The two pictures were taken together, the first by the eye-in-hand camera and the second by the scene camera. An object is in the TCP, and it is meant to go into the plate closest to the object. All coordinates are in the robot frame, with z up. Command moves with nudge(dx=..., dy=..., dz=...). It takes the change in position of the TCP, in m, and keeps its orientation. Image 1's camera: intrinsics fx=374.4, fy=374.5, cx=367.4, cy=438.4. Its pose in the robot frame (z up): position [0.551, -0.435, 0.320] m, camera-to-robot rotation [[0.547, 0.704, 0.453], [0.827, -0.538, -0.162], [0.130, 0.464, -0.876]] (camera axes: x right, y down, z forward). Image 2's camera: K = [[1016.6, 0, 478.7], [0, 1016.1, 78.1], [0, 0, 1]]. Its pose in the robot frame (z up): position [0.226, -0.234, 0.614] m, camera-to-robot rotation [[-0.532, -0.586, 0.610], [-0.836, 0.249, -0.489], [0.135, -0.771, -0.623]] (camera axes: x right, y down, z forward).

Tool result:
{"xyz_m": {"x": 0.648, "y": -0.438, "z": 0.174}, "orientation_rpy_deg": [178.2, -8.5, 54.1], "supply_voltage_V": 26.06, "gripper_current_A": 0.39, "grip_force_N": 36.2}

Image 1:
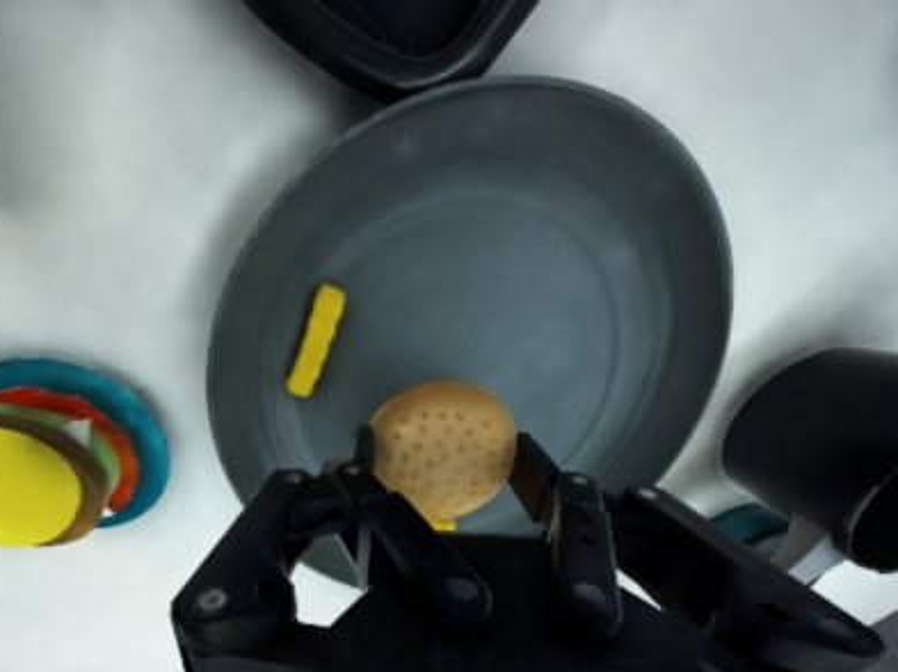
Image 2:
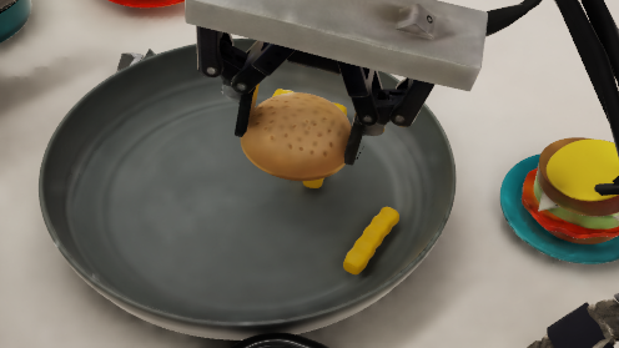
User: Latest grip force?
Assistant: 36.2 N
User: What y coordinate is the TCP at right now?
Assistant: -0.438 m
